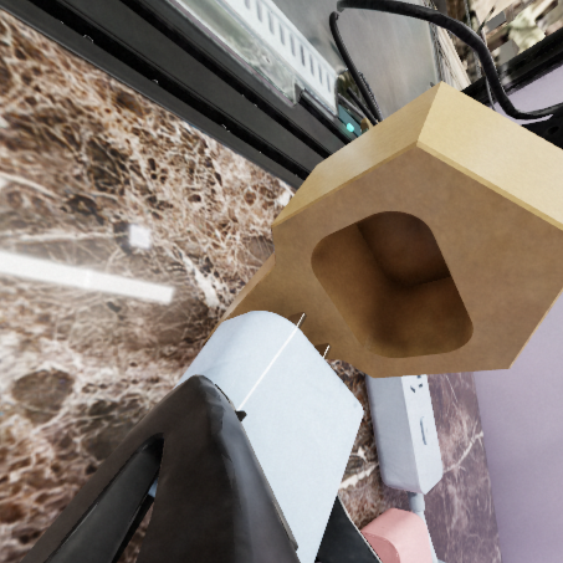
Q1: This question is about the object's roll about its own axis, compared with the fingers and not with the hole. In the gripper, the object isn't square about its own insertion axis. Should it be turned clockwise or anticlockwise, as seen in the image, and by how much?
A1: clockwise, 3.5°

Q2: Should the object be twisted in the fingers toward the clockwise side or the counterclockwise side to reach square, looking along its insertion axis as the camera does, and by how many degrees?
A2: the clockwise side, 3.5 degrees

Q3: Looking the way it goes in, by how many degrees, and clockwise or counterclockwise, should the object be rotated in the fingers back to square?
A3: It should be rotated 3.5° clockwise back to square.

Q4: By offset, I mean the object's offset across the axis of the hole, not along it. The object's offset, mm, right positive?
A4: -15.4 mm

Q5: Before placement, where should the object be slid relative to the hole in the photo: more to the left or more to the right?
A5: It should be slid more to the right.

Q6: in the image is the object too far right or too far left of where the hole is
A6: too far left

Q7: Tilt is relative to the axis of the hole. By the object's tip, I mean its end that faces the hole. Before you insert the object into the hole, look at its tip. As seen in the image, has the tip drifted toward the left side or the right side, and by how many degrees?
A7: The right side, 1.5 degrees

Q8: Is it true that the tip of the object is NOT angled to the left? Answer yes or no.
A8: yes

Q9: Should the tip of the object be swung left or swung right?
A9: It should be swung left.

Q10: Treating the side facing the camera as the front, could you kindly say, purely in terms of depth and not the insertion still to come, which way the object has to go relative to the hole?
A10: Toward the front

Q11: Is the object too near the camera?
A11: No

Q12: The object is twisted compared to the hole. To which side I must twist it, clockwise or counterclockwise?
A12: Clockwise

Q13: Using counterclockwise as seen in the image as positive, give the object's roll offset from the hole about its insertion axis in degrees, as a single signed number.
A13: 2.8

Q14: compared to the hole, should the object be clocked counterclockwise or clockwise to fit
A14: clockwise

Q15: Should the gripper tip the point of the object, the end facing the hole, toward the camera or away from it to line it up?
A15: Away from it

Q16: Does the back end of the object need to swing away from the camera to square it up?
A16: No
